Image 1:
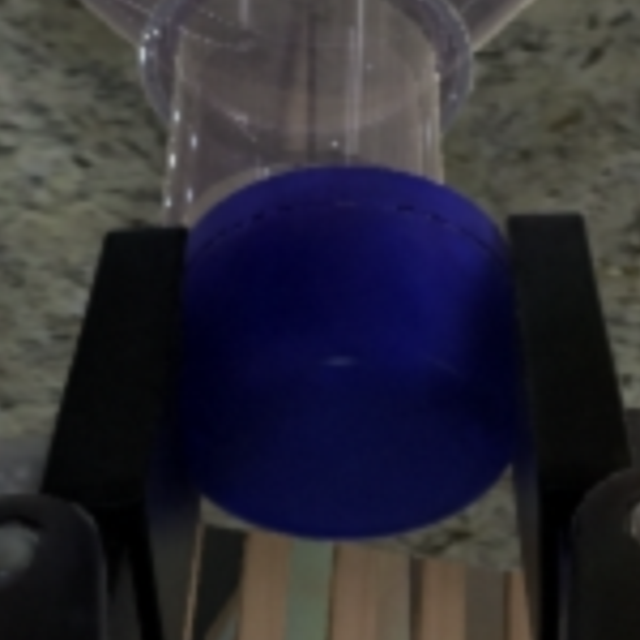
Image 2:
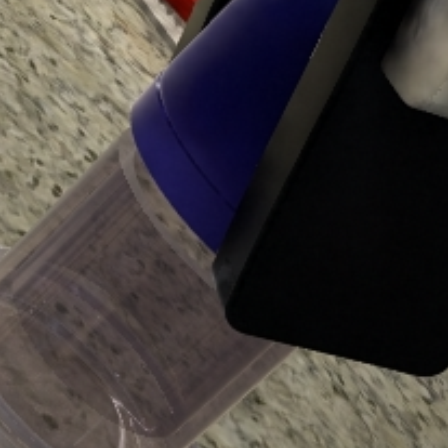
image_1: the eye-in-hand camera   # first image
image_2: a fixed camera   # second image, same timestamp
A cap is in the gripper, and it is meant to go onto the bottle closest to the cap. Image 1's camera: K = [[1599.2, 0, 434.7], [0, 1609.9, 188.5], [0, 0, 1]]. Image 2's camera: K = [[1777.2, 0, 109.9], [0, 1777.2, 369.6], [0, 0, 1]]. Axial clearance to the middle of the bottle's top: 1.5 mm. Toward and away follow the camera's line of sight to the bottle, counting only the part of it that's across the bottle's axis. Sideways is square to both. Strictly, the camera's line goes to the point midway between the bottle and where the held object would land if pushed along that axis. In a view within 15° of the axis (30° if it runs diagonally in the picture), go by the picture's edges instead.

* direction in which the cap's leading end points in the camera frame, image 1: [-0.04, -0.75, 0.66]
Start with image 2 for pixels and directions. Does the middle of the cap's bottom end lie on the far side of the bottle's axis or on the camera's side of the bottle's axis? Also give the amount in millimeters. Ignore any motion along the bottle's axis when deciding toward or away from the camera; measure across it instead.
4.6 mm to the far side
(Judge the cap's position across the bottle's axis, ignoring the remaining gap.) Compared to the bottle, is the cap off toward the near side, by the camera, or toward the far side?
Toward the far side, 4.6 mm.
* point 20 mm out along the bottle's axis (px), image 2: (381, 75)
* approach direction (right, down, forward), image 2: [-0.65, 0.63, 0.43]
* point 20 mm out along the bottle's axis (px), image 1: (297, 439)
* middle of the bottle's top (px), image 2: (222, 229)
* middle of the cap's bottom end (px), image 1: (345, 275)
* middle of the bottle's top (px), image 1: (303, 243)
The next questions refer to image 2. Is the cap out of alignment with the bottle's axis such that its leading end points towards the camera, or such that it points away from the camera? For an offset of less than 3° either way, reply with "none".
none
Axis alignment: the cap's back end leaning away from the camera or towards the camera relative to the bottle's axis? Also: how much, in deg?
0°
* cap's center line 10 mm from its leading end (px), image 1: (345, 367)
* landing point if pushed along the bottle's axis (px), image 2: (240, 223)
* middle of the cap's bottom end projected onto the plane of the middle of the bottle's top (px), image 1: (345, 262)
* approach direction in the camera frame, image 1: [-0.03, -0.77, 0.64]
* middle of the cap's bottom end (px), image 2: (251, 213)
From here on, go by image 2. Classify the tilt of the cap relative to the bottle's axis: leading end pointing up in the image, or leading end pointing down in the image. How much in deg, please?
1° down
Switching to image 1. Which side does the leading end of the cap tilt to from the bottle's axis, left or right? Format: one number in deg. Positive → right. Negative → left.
0
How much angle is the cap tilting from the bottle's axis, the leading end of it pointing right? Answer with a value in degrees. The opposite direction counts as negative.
0
